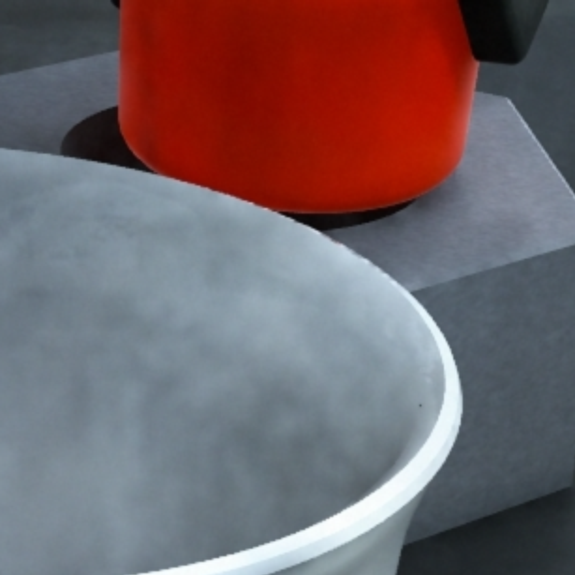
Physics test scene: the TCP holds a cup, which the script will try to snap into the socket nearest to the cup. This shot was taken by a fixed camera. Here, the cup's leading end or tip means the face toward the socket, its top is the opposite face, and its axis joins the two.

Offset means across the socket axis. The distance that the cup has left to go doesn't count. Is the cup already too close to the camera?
No
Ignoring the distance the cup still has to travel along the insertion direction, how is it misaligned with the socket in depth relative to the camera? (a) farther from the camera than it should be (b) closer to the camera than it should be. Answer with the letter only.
a
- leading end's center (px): (290, 146)
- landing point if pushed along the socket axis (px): (289, 158)
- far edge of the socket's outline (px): (251, 95)
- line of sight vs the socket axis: 68°
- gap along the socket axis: 1.9 mm
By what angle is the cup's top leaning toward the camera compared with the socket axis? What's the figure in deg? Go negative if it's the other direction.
+3
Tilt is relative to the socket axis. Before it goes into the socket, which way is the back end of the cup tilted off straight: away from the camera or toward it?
The back end is tilted 3° toward the camera.
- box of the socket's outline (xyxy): [61, 94, 428, 233]
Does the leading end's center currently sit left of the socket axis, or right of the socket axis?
right
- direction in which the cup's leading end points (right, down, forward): [-0.09, 0.88, 0.46]
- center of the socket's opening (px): (245, 160)
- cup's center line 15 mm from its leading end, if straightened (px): (298, 49)
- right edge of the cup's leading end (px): (458, 161)
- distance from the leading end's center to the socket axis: 6.8 mm
